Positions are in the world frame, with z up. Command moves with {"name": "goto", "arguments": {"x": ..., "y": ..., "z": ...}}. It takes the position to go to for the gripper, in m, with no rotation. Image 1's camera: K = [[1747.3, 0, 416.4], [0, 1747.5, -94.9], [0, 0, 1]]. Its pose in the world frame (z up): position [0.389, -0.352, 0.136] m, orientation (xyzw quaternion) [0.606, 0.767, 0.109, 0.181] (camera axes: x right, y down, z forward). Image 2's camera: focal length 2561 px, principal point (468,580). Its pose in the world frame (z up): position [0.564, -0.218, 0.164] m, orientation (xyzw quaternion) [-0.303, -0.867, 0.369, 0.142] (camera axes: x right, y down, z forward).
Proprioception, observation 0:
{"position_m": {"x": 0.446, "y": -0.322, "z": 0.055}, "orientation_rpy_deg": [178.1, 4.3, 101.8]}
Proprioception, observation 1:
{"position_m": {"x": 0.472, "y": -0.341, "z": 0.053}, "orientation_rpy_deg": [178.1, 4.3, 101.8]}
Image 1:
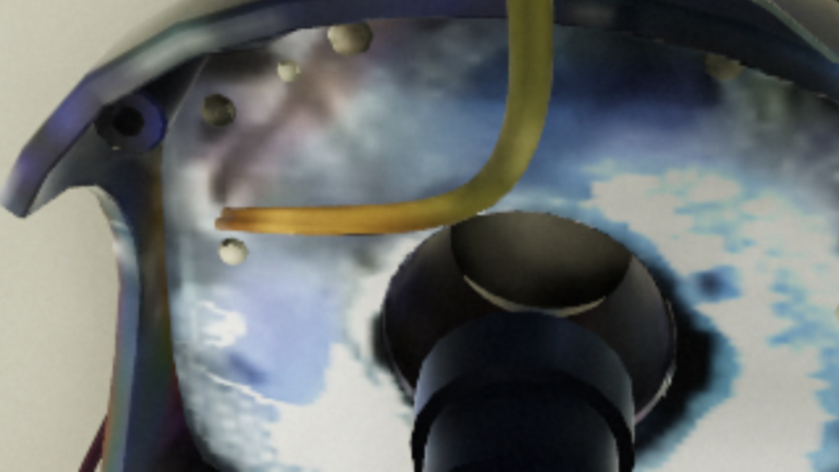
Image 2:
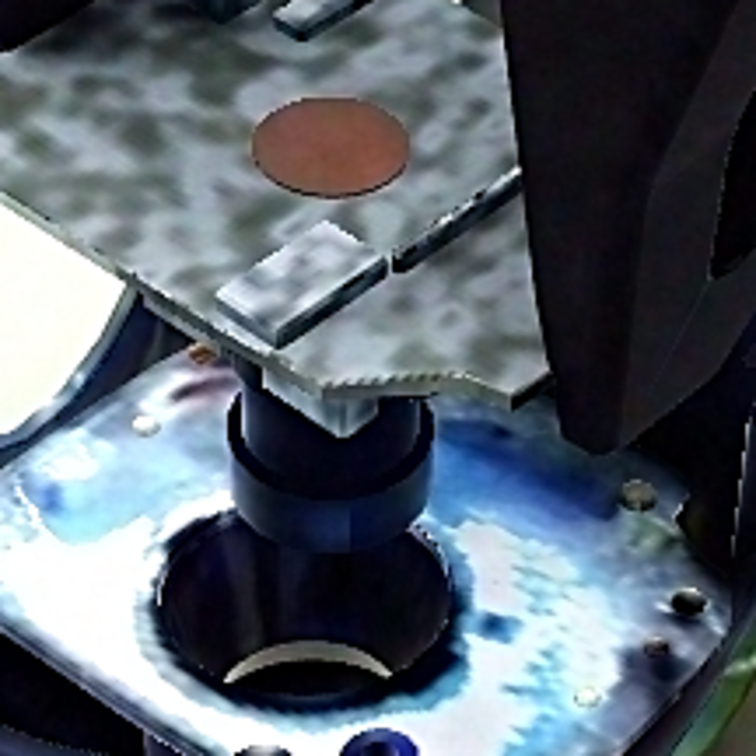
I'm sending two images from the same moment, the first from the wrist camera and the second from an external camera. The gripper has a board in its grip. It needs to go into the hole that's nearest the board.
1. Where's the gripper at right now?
{"x": 0.472, "y": -0.341, "z": 0.053}
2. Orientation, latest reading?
[178.1, 4.3, 101.8]
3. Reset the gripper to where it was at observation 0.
{"name": "goto", "arguments": {"x": 0.446, "y": -0.322, "z": 0.055}}
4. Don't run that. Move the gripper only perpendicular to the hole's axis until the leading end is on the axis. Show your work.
Now at {"x": 0.472, "y": -0.341, "z": 0.053}
Move by {"x": 0.003, "y": 0.000, "z": 0.000}
x: 0.472 + 0.003 = 0.475
y: -0.341 + 0.000 = -0.341
z: 0.053 + 0.000 = 0.053
Answer: {"name": "goto", "arguments": {"x": 0.475, "y": -0.341, "z": 0.053}}
